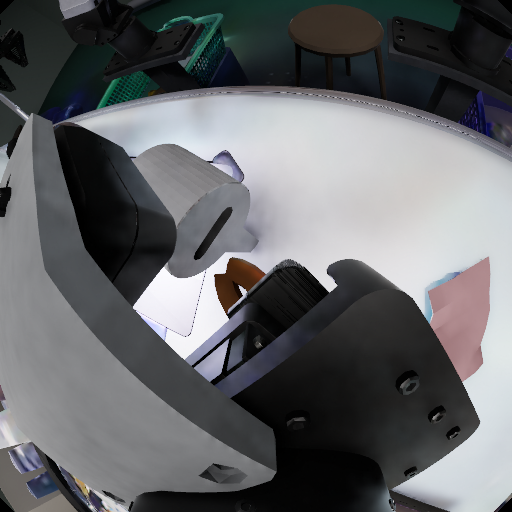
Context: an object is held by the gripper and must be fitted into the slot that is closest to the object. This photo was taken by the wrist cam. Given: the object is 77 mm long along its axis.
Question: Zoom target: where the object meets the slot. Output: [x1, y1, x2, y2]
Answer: [130, 200, 260, 330]
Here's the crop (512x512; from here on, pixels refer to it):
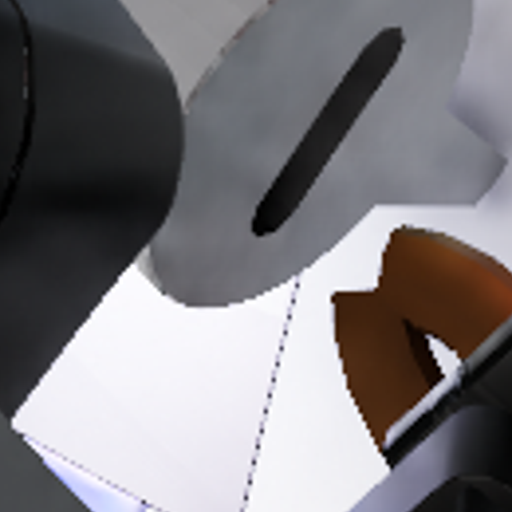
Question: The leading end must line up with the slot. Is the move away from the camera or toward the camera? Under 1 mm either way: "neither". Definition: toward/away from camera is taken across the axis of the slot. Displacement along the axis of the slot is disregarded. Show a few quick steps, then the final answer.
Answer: Leading end at [368, 260], slot at [326, 133]
Gap along the axis ≈ 12.4 mm
Pushed straight in, it lands at [312, 212]
Its miss has a component of 39.3 px away from the camera
Scale that way ≈ 2.89 px/mm
Offset = 39.3 / 2.89 = 13.6 mm
Answer: toward
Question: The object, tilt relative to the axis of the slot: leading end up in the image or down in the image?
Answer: up
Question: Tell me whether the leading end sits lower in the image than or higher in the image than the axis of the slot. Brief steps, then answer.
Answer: Leading end at [368, 260], slot at [326, 133]
Gap along the axis ≈ 12.4 mm
Pushed straight in, it lands at [312, 212]
Its miss has a component of 69.1 px down in the image
Scale that way ≈ 6.6 px/mm
Offset = 69.1 / 6.6 = 10.5 mm
Answer: lower
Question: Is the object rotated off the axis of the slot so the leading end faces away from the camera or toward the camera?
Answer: away
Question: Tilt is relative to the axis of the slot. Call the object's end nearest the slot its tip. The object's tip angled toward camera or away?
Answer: away
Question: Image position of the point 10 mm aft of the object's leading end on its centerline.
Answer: [406, 309]
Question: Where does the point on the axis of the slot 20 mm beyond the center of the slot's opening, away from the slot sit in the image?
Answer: [427, 215]
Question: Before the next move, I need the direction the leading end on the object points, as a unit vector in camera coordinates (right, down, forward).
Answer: [-0.61, -0.72, 0.33]
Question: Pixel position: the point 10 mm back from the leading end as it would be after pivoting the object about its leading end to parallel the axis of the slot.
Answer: [416, 300]
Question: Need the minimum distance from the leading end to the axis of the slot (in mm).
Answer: 17.2
